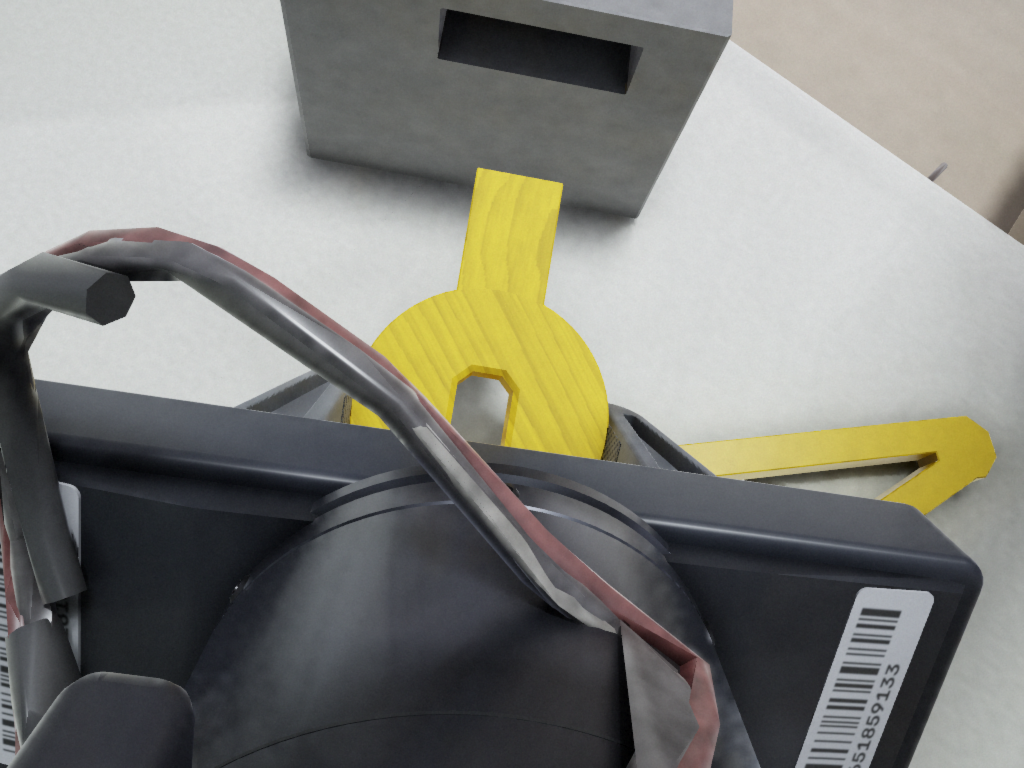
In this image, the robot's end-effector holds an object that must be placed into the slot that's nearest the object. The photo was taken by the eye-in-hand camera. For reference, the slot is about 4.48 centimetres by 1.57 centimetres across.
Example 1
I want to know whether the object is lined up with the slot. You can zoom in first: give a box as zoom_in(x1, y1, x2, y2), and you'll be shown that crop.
zoom_in(260, 0, 840, 580)
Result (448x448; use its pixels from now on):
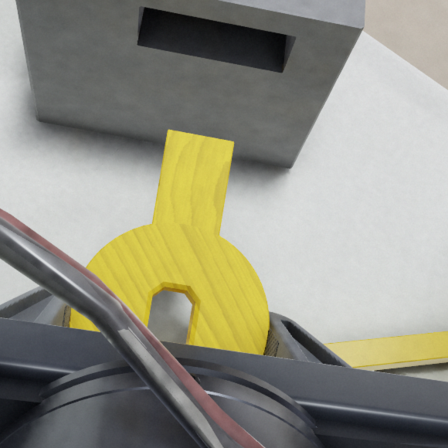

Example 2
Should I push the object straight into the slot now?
No. Tilt the object's rear end 16 degrees toward the camera, pivoting on its leading end. Shift the object 2 mm toward the camera. Then push it straight in.

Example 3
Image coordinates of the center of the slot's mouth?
(214, 41)

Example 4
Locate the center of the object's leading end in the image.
(199, 143)

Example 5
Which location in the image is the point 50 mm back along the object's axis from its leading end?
(169, 321)

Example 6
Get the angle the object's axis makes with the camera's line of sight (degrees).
72 degrees

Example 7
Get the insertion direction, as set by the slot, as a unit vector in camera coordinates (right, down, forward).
[0.13, -0.93, 0.35]

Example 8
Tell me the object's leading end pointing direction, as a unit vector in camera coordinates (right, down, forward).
[0.16, -0.98, 0.08]

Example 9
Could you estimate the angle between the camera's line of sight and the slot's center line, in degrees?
48 degrees

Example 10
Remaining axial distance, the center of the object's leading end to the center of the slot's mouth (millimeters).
33 mm

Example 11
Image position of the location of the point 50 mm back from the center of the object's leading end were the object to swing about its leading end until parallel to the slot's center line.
(174, 313)

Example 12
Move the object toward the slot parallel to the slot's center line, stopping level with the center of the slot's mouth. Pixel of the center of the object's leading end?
(213, 46)

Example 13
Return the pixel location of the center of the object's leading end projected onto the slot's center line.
(200, 138)
